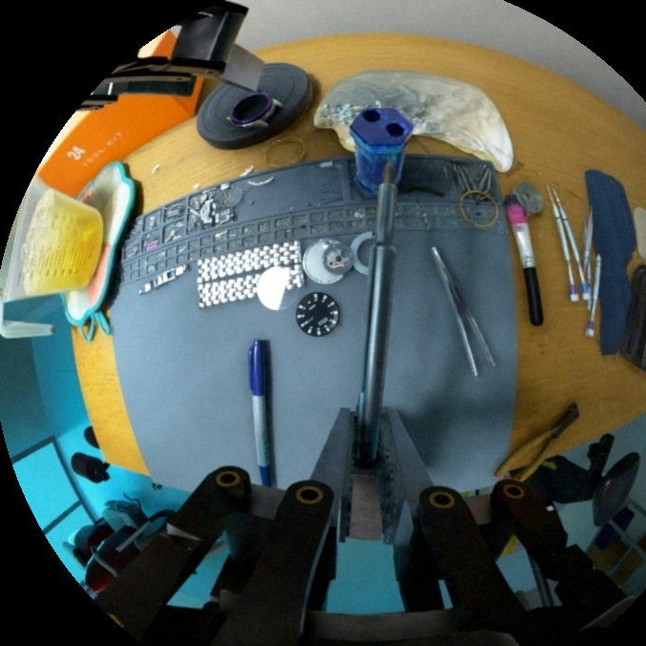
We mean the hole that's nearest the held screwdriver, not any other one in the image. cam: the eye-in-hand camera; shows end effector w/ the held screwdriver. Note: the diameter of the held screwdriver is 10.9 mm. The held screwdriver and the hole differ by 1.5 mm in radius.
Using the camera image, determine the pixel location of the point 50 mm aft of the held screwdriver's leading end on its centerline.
(374, 355)
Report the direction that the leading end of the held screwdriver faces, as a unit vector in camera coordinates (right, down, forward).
[-0.08, 0.98, 0.18]
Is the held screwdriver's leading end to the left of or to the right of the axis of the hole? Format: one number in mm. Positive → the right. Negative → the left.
-0.1
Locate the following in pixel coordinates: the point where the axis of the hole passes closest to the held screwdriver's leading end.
(364, 457)
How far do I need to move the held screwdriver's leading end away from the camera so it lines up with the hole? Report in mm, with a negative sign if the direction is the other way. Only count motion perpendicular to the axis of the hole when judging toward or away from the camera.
-1.7
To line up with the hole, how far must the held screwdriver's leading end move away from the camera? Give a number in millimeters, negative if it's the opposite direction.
-1.7
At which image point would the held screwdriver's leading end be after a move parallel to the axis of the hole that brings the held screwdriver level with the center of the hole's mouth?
(364, 459)
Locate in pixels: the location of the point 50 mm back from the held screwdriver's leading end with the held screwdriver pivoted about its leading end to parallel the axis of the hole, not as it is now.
(373, 354)
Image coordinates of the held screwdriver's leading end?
(364, 455)
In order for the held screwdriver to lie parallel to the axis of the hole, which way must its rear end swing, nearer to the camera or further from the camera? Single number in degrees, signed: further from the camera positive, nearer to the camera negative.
2
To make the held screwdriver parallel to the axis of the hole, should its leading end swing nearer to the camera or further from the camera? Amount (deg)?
nearer, 2°
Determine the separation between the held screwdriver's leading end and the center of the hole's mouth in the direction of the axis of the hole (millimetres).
2.4 mm
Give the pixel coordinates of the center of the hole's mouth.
(364, 461)
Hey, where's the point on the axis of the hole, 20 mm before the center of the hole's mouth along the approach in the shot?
(367, 424)
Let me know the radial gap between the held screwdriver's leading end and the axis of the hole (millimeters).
1.7 mm
